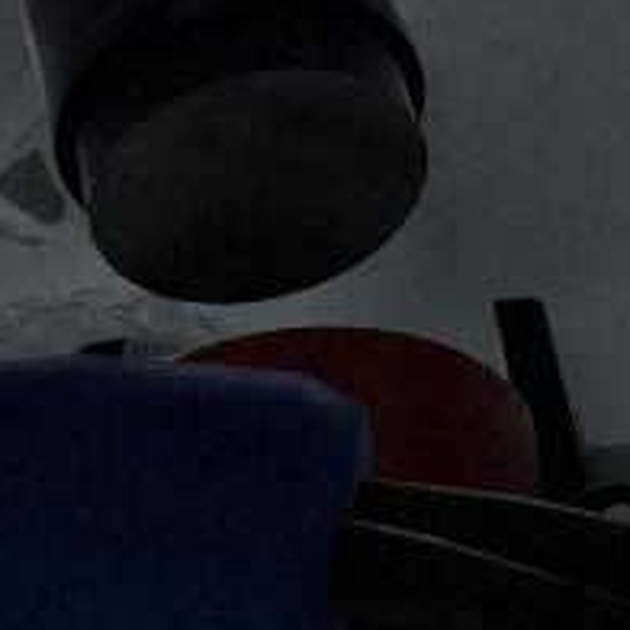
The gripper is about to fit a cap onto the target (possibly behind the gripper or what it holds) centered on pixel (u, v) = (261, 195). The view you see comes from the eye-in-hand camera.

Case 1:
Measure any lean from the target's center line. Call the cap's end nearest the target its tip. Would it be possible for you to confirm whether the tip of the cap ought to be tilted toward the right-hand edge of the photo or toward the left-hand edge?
It ought to be tilted toward the left-hand edge.
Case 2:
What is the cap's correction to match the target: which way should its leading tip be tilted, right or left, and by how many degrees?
Left, 10 degrees
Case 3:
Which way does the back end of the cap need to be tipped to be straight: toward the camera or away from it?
The back end needs to be tipped away from the camera.
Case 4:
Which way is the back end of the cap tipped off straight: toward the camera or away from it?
The back end is tipped toward the camera.
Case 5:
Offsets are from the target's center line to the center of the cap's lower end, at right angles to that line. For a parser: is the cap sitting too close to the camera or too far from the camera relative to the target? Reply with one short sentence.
It is too far from the camera.
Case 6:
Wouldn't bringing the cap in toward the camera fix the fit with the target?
Yes
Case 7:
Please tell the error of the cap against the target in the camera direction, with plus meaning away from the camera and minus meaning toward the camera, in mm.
+12.6 mm
